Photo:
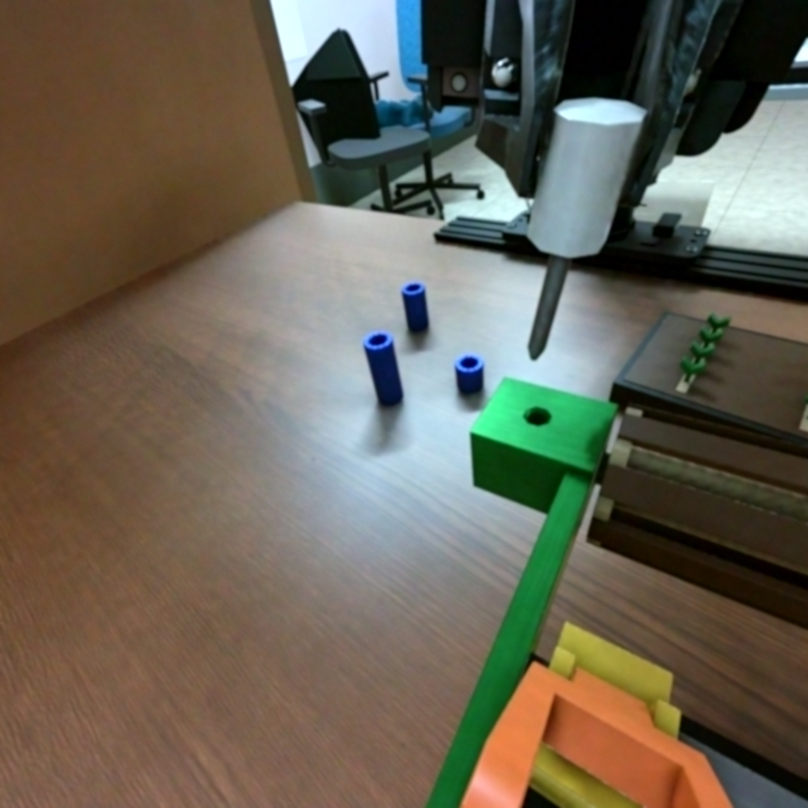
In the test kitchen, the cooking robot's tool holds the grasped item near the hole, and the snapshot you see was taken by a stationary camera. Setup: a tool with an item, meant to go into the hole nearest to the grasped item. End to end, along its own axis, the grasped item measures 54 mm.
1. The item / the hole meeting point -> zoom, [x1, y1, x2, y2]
[310, 220, 630, 540]
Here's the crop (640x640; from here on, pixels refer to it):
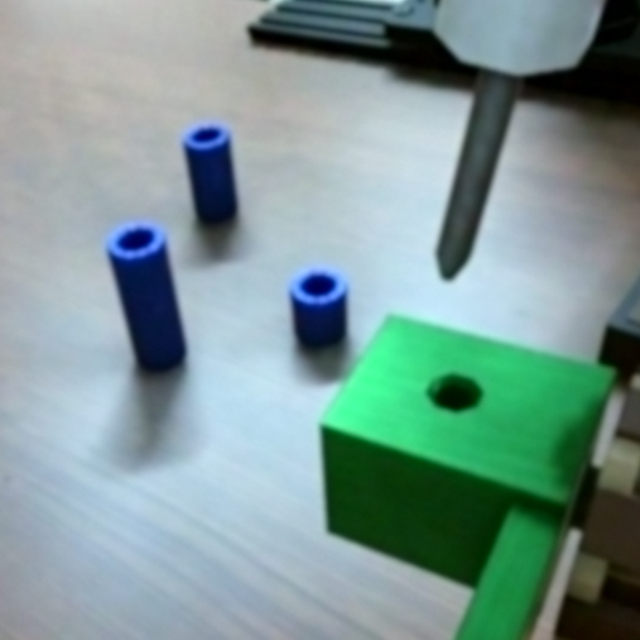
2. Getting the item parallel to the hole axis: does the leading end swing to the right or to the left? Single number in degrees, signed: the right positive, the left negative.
8
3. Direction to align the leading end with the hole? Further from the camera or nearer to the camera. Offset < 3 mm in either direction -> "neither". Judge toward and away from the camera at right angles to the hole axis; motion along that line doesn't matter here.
further
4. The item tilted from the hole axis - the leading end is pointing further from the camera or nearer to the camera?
further
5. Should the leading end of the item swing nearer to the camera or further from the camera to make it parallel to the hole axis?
nearer
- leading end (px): [446, 278]
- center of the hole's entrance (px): [454, 392]
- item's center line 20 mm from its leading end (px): [483, 142]
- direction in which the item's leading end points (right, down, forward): [0.02, 0.67, 0.74]
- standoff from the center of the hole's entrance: 26.2 mm
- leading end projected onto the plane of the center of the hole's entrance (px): [437, 419]
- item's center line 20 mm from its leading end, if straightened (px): [456, 136]
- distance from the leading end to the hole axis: 6.2 mm
